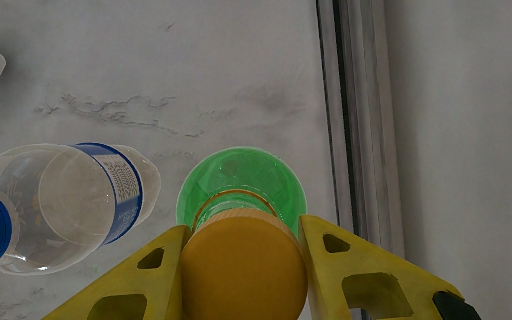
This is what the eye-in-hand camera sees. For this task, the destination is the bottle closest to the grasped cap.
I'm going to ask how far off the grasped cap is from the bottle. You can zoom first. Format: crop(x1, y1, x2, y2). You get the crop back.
crop(150, 130, 340, 320)
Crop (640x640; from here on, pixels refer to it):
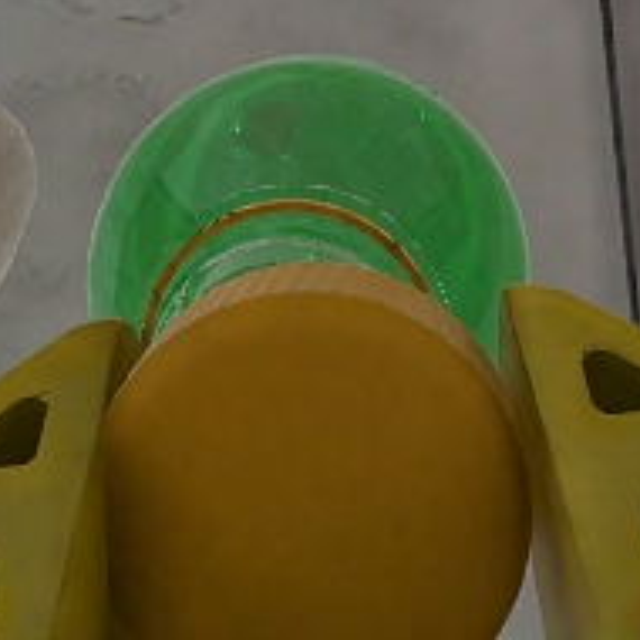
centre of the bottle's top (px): (283, 381)
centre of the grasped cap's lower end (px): (315, 465)
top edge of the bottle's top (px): (283, 242)
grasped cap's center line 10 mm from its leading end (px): (308, 508)
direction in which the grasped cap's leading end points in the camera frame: [0.02, -0.01, 1.00]
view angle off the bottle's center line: 14°
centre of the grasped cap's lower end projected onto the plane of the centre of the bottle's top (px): (324, 390)
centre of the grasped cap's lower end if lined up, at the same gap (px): (265, 453)
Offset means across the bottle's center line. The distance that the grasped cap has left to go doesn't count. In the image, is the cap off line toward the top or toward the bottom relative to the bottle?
Toward the bottom
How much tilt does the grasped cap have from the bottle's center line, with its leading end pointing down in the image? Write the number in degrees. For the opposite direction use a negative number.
1
